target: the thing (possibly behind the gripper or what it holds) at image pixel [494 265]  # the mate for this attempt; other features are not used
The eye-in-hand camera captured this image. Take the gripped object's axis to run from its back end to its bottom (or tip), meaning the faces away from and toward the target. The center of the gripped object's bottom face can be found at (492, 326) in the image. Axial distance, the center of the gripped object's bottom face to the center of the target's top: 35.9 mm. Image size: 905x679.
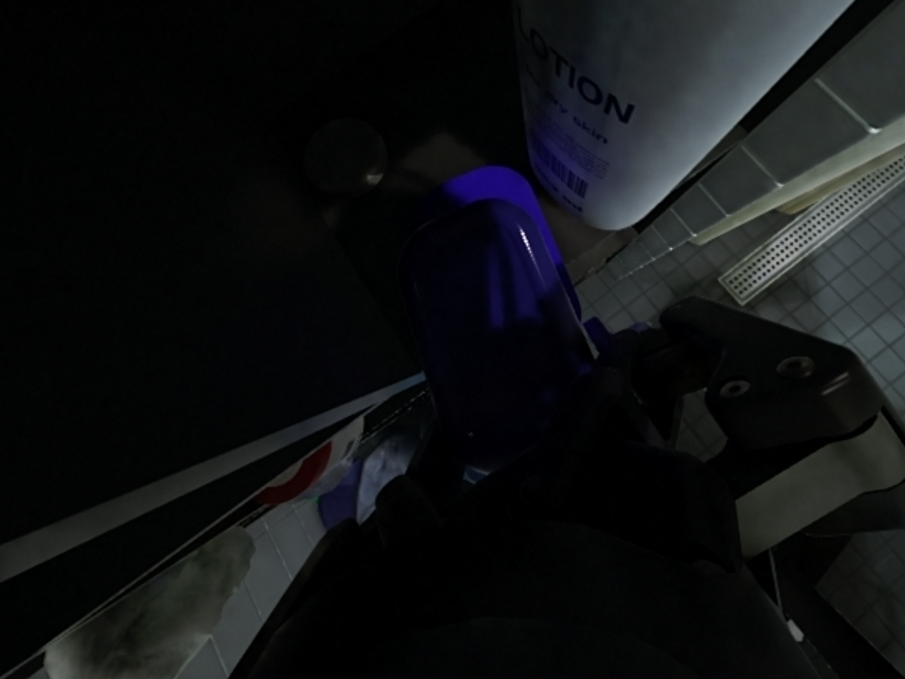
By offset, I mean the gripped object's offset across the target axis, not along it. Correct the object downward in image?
No
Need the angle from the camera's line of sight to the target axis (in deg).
11.2°
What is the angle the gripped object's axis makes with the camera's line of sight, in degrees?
13.8°
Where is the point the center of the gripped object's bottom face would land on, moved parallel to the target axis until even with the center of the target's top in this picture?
(501, 325)
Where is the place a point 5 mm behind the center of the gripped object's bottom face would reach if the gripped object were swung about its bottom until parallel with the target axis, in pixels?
(490, 326)
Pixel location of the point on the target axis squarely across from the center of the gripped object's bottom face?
(484, 253)
